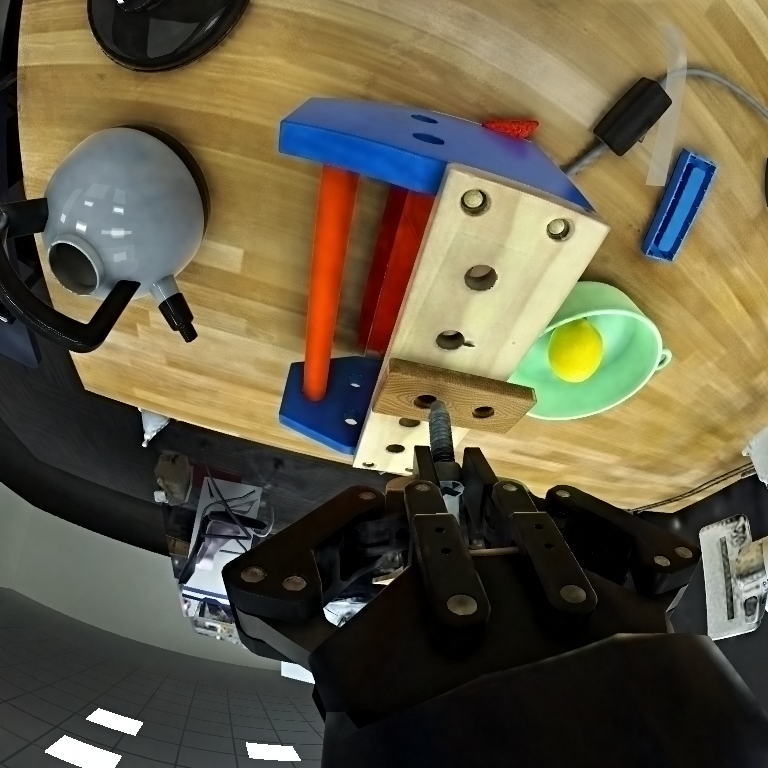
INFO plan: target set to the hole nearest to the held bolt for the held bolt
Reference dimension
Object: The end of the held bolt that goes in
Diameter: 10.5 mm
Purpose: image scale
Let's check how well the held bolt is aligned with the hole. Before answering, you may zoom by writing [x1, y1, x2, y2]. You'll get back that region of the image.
[360, 360, 490, 490]
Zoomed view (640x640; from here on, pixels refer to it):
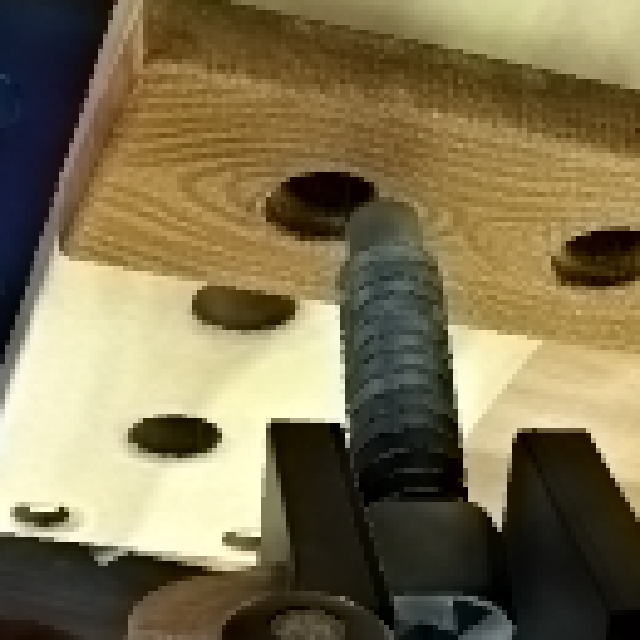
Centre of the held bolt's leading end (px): [383, 223]
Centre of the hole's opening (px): [325, 208]
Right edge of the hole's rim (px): [383, 206]
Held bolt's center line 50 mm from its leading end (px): [419, 622]
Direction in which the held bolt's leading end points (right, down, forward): [0.03, -0.69, 0.73]
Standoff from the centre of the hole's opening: 6.3 mm
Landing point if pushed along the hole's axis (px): [381, 175]

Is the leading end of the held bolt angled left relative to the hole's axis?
Yes

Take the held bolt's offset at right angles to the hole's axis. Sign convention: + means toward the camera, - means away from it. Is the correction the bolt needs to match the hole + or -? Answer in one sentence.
The correction is -.

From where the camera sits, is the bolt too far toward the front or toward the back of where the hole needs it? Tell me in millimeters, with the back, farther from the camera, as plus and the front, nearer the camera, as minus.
-6.0 mm

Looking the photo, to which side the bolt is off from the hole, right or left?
Right

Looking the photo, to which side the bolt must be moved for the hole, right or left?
Left

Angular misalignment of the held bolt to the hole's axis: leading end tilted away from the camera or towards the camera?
Away
